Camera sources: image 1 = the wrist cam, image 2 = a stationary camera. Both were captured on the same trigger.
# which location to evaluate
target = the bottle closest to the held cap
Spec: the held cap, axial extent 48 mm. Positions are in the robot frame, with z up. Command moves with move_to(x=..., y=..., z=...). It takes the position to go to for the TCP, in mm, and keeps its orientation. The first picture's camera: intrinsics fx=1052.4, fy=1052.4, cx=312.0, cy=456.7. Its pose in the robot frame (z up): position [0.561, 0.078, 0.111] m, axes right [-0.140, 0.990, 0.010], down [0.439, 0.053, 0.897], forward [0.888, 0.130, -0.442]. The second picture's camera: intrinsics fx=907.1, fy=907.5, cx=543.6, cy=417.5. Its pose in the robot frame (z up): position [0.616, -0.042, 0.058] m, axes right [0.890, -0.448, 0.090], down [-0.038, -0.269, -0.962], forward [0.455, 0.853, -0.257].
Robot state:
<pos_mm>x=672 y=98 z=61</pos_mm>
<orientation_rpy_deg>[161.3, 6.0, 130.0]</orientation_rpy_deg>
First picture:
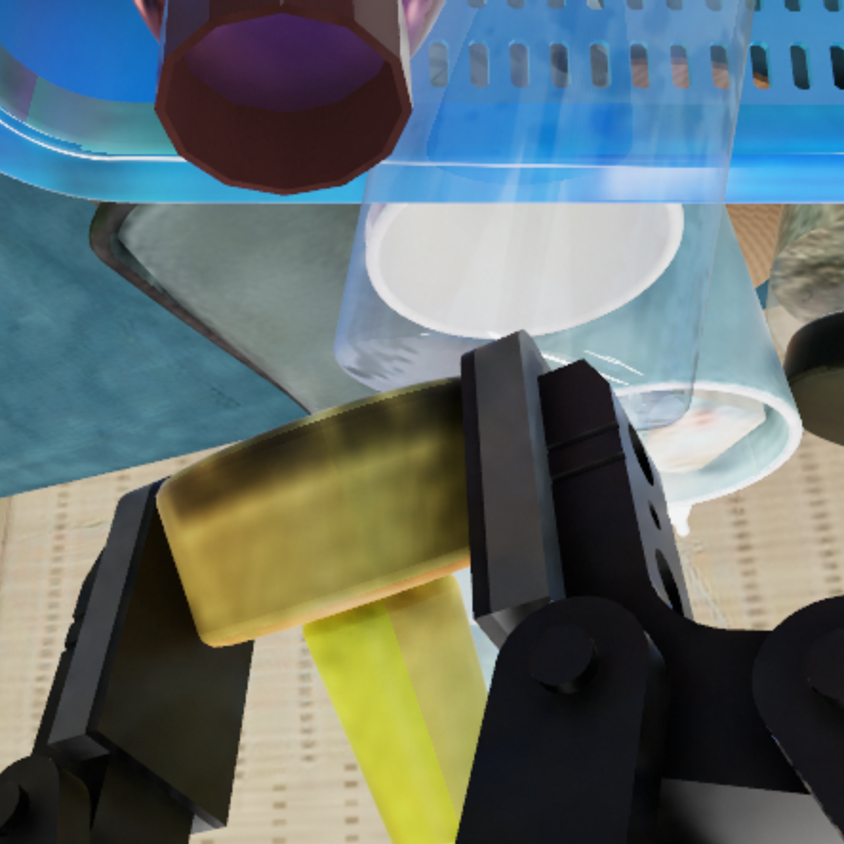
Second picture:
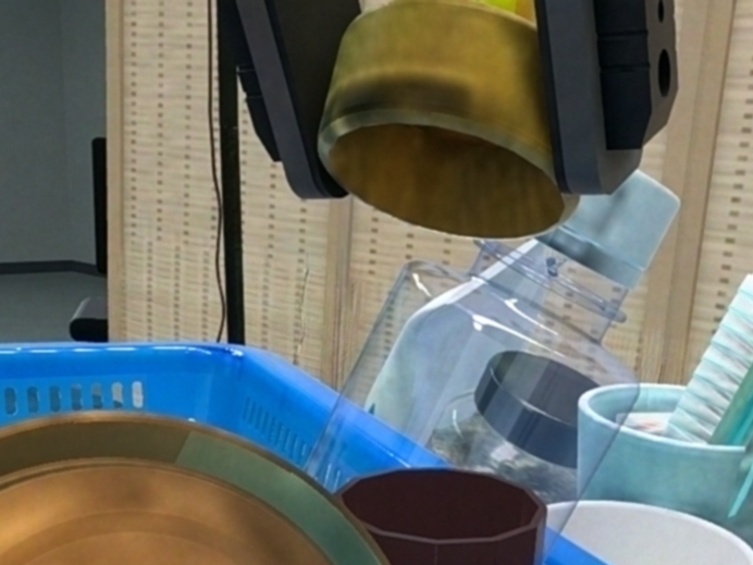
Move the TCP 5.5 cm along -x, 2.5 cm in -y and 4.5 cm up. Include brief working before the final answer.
Now at x=672 y=98 z=61
Move by x=-55 y=-25 z=45
x: 672 - 55 = 617
y: 98 - 25 = 73
z: 61 + 45 = 106
Final answer: move_to(x=617, y=73, z=106)

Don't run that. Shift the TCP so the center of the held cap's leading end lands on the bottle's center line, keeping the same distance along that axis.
move_to(x=673, y=93, z=61)

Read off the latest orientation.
[161.3, 6.0, 130.0]
